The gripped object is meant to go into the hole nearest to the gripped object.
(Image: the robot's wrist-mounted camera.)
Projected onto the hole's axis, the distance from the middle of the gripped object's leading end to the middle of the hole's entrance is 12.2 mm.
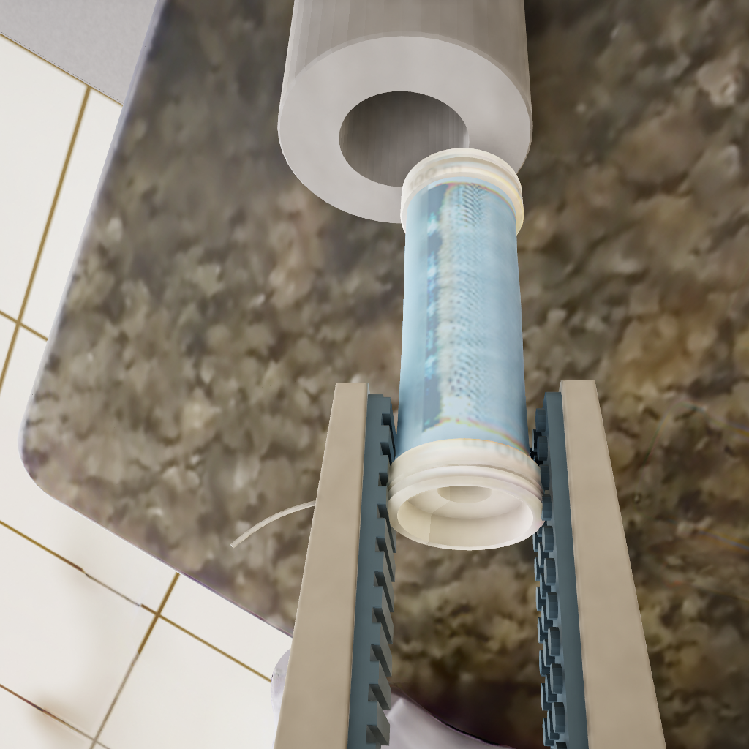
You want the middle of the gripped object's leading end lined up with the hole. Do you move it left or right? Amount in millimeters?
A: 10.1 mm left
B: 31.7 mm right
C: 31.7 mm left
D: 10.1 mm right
A
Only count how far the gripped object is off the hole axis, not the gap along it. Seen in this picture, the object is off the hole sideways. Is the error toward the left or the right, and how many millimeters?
Toward the right, 10.1 mm
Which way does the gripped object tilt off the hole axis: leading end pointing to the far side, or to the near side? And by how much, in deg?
Far side, 6.6°
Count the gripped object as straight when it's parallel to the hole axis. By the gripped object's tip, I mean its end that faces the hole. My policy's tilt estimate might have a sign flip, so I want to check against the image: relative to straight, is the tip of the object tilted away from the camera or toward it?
The tip is tilted away from the camera.
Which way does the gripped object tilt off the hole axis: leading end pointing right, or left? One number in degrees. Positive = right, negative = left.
+0.4
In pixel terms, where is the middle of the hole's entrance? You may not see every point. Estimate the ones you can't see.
(404, 142)
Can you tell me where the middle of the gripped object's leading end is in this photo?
(461, 194)
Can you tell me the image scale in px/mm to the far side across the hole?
4.2
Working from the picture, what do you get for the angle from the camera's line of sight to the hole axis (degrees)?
44.5°
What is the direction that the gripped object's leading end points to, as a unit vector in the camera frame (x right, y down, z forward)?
[0.06, -0.81, 0.59]
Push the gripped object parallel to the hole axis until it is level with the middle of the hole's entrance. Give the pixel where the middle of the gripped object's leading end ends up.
(460, 142)
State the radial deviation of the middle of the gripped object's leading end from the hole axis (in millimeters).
10.1 mm
